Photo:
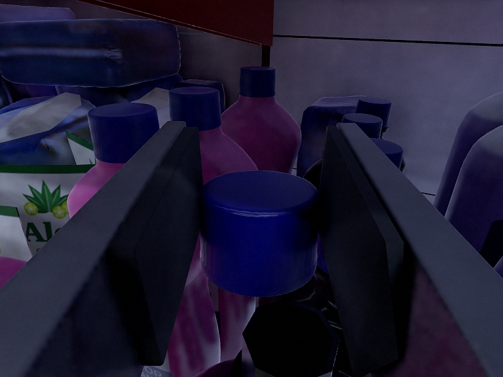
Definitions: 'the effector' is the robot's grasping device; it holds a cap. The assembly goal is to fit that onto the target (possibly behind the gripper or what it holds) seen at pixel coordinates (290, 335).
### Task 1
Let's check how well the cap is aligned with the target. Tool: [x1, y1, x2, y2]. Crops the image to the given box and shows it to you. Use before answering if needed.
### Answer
[110, 87, 400, 377]
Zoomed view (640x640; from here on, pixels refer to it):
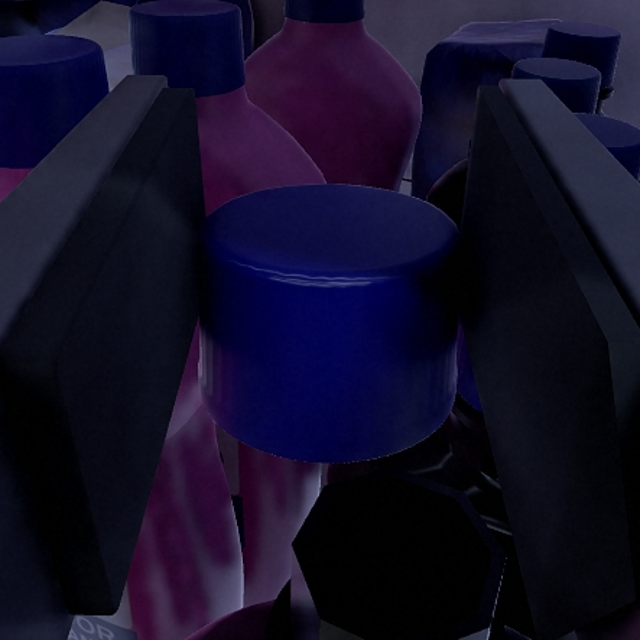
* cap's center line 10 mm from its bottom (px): (328, 299)
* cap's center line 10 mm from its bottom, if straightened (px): (329, 304)
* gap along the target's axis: 14.1 mm
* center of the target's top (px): (399, 548)
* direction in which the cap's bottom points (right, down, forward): [-0.01, 0.93, 0.37]
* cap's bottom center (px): (327, 378)
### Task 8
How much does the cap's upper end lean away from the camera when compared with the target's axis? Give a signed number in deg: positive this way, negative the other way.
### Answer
6.3
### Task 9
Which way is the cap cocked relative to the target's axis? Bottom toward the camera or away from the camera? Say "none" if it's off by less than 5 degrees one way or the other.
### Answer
toward
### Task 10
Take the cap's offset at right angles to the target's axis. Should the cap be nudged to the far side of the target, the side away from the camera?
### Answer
No
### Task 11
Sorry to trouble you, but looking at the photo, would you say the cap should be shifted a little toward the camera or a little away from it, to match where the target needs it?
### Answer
toward
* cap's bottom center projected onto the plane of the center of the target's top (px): (323, 468)
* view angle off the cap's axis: 56.1 degrees
